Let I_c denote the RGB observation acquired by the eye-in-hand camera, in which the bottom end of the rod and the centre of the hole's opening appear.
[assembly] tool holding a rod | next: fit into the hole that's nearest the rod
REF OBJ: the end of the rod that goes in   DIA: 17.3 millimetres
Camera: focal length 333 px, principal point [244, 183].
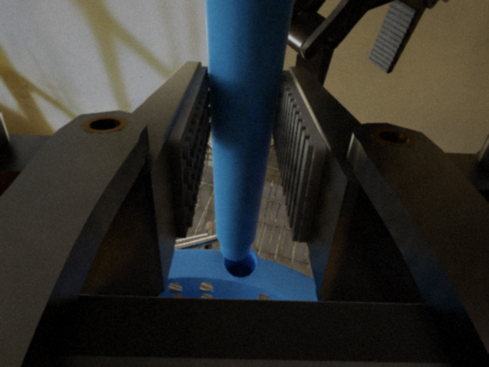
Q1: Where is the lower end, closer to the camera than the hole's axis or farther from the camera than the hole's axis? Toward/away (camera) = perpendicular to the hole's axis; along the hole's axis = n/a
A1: Farther

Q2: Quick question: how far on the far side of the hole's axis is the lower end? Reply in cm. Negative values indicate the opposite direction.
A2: 0.2

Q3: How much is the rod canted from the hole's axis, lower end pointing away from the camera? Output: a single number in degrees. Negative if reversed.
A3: -1

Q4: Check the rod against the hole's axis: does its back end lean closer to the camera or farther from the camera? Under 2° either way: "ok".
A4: ok

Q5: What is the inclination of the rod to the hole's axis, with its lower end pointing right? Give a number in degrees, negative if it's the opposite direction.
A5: 1
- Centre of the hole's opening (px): [240, 261]
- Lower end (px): [235, 247]
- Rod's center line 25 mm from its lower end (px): [236, 225]
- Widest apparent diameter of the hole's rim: 32 px
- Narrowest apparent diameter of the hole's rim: 30 px
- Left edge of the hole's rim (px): [224, 260]
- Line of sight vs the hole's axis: 23°
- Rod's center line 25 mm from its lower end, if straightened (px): [236, 226]
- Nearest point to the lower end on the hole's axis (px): [242, 250]
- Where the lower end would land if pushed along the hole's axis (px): [234, 258]
